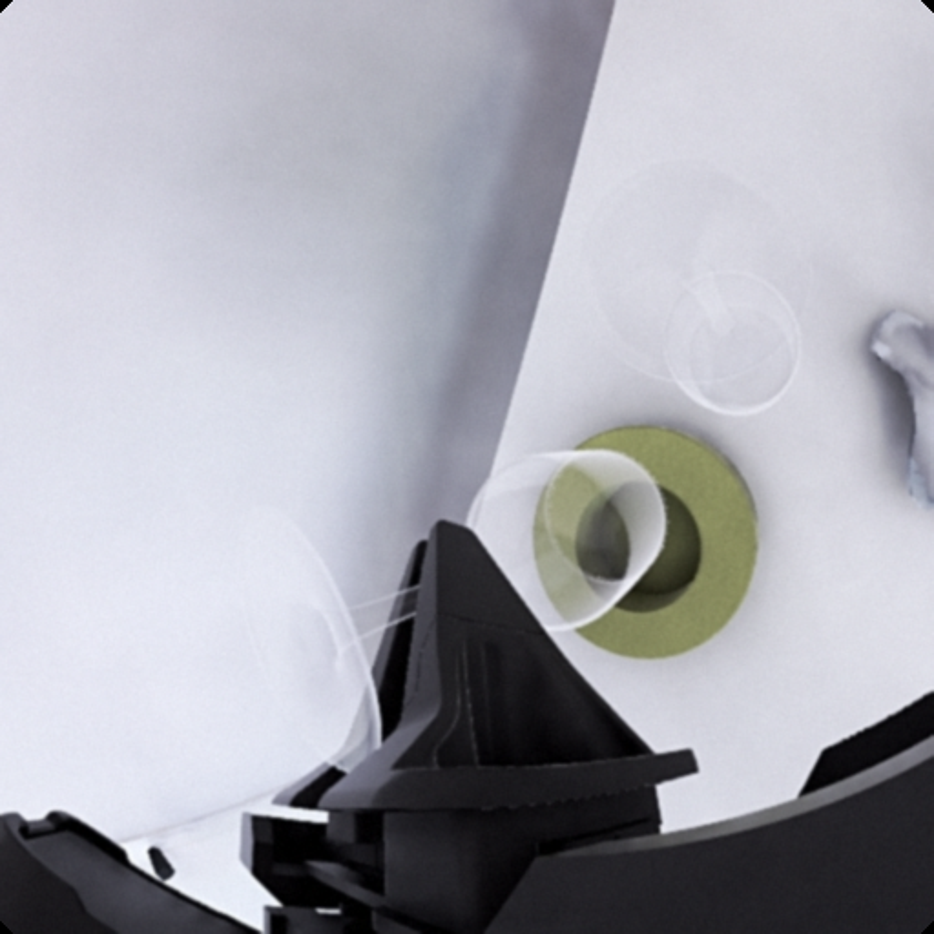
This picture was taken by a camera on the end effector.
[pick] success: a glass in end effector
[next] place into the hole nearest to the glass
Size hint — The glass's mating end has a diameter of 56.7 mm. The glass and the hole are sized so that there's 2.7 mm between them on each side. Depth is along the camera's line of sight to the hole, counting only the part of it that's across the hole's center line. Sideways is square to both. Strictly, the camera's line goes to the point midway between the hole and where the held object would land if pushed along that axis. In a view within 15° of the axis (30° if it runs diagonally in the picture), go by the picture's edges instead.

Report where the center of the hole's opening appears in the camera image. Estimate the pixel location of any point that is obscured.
[635, 548]
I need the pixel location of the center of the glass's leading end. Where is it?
[604, 516]
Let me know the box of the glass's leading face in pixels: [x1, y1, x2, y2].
[548, 449, 668, 581]
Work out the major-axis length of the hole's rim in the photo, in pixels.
133
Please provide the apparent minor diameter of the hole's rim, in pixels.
124
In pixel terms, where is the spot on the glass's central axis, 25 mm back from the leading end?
[573, 531]
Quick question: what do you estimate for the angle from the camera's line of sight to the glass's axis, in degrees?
29
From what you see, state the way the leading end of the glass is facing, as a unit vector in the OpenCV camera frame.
[0.68, -0.12, 0.72]
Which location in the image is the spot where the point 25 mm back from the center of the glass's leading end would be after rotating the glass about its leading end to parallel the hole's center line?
[578, 527]
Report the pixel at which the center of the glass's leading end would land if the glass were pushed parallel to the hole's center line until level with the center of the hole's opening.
[628, 507]
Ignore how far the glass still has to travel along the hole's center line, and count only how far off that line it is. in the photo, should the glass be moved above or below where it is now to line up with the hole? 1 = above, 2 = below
2
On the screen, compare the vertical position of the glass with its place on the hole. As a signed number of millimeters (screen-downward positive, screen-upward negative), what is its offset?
-18 mm
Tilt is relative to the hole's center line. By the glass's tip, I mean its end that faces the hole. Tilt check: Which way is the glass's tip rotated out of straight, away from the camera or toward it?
The tip is rotated 5° toward the camera.
